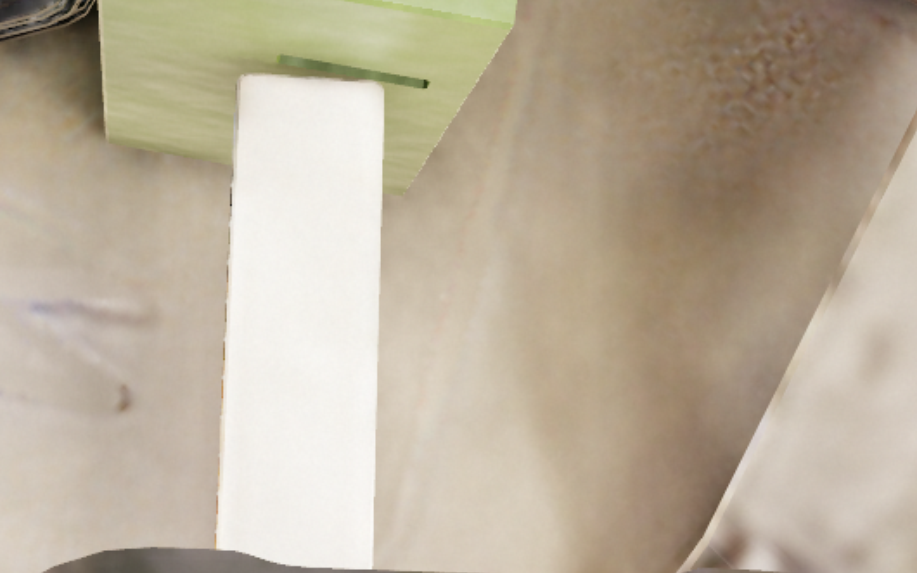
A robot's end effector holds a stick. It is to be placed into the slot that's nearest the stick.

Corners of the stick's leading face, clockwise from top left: x=237, y=71, x=385, y=80, x=381, y=84, x=235, y=75
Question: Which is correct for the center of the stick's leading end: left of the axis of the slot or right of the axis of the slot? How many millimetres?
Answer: Left, 4.9 mm
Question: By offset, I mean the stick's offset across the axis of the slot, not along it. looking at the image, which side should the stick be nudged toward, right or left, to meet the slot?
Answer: right
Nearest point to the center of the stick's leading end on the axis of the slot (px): x=350, y=84
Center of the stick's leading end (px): x=310, y=78
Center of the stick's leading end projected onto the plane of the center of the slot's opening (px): x=312, y=65
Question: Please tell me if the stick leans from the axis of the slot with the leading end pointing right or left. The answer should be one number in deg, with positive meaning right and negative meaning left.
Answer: -6.9
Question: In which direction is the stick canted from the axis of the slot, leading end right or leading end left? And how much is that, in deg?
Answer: Left, 6.9 deg
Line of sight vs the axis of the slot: 69.7 deg
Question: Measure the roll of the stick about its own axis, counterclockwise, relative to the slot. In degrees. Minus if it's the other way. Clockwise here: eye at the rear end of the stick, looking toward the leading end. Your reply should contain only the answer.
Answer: -3.0
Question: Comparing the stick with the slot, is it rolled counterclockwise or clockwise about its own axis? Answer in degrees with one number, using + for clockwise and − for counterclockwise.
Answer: 3.0
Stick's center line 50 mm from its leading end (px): x=295, y=503
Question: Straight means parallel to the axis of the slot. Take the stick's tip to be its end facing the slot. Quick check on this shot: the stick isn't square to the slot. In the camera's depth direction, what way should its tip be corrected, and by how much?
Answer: Away from the camera, 8.3°
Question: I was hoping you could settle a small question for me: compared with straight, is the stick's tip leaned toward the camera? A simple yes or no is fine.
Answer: Yes
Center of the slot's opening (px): x=352, y=71
